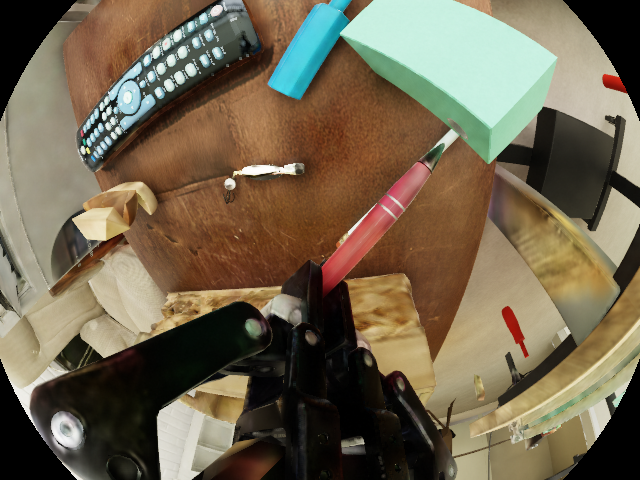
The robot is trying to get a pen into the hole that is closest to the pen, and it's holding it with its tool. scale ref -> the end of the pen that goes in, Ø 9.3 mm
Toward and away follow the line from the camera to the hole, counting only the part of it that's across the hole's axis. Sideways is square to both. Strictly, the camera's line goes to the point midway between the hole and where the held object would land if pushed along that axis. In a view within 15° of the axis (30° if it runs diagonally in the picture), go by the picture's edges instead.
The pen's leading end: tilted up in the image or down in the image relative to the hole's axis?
Up

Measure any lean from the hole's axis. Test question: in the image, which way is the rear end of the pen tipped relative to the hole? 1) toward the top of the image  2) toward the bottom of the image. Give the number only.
2

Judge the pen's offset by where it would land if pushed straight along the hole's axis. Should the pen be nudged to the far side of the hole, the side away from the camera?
Yes

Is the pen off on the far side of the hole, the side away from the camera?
No

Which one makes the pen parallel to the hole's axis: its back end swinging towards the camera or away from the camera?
Away

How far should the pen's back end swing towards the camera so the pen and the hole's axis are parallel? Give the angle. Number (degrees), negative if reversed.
-18

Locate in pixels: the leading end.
(445, 142)

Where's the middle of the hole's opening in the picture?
(457, 128)

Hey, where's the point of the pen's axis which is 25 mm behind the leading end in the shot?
(412, 181)

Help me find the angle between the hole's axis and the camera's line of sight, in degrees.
76

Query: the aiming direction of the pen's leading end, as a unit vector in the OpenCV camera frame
[0.64, -0.74, -0.20]

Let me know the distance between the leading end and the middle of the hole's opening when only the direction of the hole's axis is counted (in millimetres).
10.4

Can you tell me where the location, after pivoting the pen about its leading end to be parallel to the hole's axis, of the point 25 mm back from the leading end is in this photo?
(407, 178)

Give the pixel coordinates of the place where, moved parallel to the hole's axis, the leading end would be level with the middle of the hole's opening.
(460, 127)

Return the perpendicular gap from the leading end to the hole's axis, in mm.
4.7
